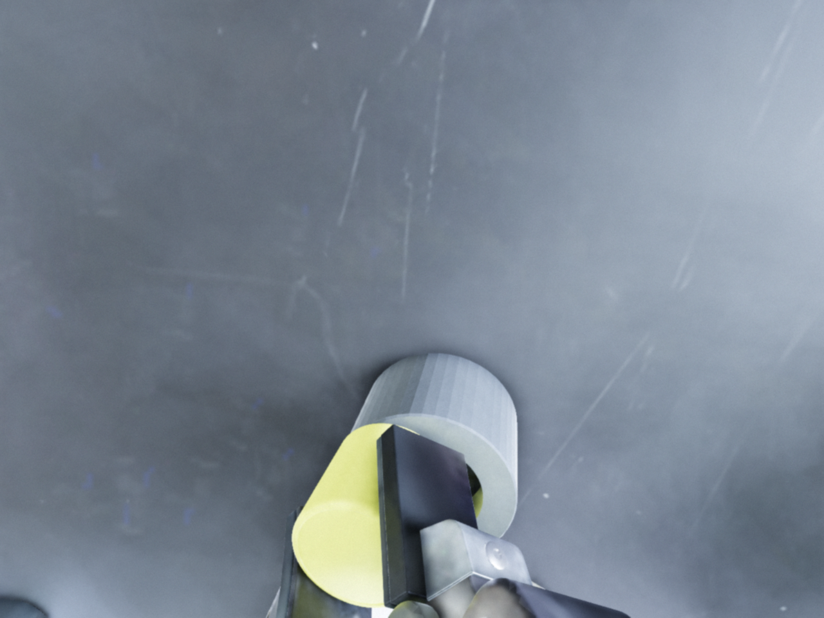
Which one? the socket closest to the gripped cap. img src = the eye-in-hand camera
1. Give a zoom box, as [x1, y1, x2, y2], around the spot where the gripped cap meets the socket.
[200, 268, 550, 618]
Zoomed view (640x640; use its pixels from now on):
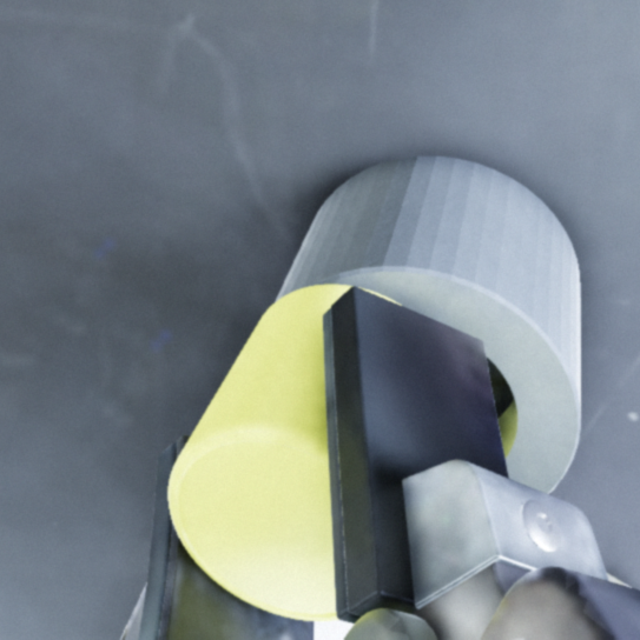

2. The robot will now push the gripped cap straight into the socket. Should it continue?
No. Swing the gripped cap's tail end 4 degrees right, pivoting on its leading end. Move the gripped cap 9.6 mm right and 5.1 mm to the far side. Then push it straight in.
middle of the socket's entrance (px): [409, 411]
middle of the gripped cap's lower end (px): [351, 372]
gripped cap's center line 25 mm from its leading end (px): [293, 506]
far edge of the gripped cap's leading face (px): [332, 448]
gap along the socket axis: 1.4 mm
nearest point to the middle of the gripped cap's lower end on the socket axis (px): [408, 417]
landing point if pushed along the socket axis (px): [353, 366]
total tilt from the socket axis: 4 degrees
